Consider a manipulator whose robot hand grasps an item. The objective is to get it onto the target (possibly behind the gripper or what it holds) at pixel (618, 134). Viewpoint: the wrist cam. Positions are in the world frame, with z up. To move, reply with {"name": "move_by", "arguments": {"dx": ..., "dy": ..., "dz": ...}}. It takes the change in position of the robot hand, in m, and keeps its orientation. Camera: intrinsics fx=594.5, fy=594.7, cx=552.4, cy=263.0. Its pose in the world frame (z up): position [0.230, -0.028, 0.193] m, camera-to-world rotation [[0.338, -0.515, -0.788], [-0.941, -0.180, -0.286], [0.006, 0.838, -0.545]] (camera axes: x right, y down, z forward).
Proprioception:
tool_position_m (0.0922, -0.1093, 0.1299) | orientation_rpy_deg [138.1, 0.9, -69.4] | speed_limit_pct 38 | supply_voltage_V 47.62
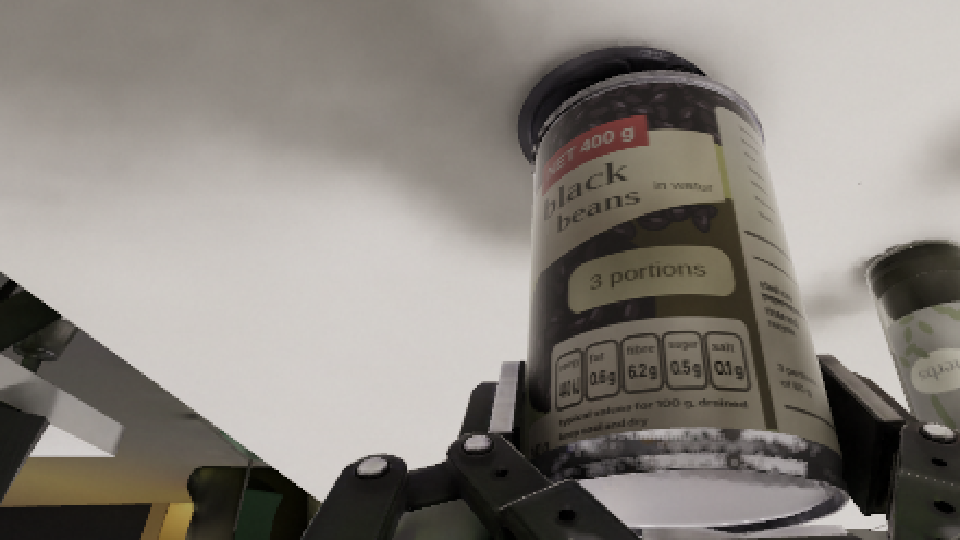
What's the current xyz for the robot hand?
(0.0922, -0.1093, 0.1299)
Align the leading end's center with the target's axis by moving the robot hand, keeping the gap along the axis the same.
{"name": "move_by", "arguments": {"dx": 0.0006, "dy": 0.0092, "dz": 0.0000}}
